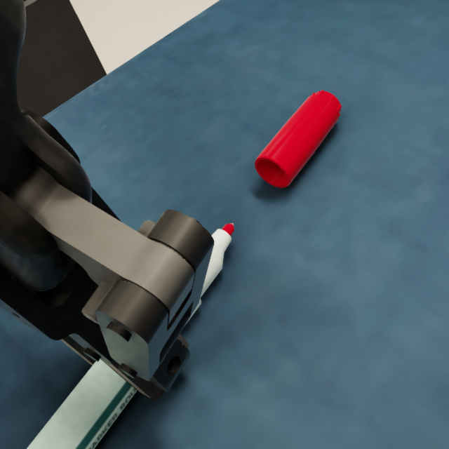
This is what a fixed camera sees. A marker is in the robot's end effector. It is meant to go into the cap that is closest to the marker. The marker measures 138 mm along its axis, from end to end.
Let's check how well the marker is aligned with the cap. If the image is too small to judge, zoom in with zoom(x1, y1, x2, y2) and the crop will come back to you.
zoom(190, 130, 320, 260)
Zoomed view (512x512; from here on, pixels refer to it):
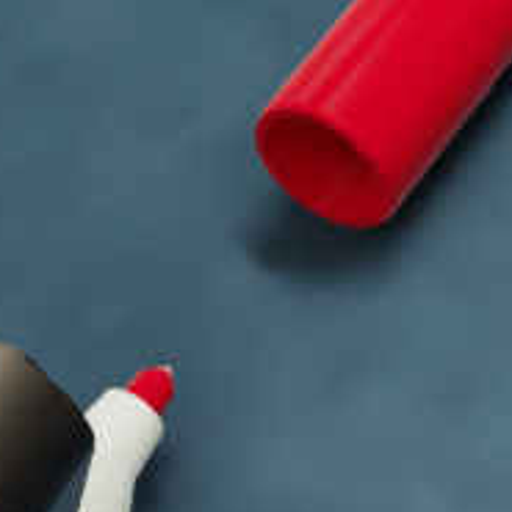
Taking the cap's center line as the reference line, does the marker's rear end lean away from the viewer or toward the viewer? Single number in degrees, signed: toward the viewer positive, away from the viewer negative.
2
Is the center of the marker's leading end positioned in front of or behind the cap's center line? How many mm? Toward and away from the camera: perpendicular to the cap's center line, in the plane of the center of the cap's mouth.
2 mm behind
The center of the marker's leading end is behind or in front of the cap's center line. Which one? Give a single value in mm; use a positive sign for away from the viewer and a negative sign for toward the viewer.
2
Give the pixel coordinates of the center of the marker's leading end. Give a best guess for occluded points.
(170, 366)
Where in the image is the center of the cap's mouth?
(322, 169)
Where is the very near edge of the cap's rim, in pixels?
(345, 139)
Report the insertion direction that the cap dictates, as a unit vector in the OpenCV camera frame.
[0.57, -0.71, 0.43]
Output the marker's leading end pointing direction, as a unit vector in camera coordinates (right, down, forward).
[0.55, -0.71, 0.45]
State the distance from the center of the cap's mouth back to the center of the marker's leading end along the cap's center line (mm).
27
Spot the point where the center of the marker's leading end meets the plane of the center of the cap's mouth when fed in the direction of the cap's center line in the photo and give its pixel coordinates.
(319, 180)
